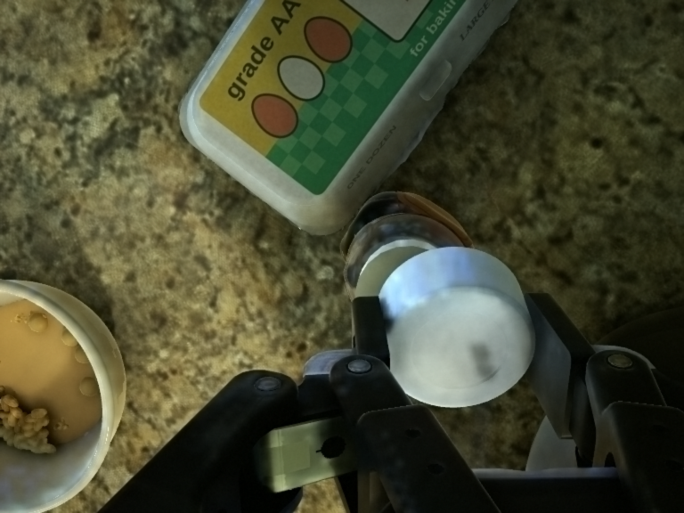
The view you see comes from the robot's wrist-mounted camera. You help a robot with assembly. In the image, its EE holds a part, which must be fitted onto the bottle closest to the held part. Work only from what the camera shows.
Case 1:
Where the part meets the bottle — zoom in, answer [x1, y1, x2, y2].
[330, 160, 620, 450]
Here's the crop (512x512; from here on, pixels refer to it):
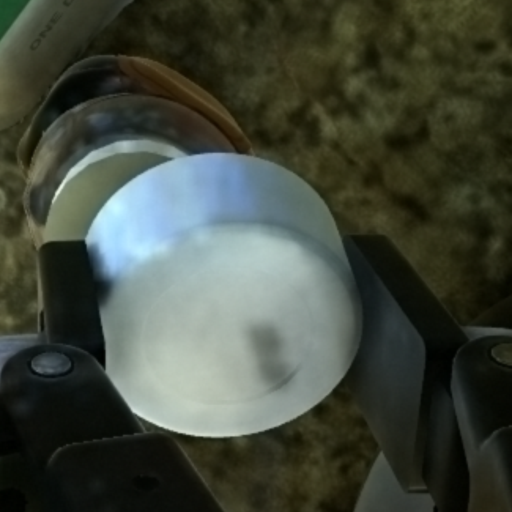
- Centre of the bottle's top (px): (136, 245)
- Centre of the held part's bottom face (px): (209, 265)
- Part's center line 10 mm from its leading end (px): (218, 302)
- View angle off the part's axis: 35°
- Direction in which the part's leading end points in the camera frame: [0.01, -0.48, 0.88]
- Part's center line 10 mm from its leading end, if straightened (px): (213, 281)
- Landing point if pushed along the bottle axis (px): (199, 226)

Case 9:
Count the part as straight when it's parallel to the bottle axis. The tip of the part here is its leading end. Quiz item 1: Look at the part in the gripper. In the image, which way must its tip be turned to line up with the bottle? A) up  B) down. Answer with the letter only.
B

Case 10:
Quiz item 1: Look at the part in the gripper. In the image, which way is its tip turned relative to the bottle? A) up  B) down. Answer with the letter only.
A

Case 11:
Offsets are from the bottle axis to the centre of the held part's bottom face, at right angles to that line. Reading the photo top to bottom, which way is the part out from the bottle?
Toward the top

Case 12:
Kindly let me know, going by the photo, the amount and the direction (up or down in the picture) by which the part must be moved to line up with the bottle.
Down, 4 mm

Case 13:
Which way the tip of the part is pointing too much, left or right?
It points too much to the left.
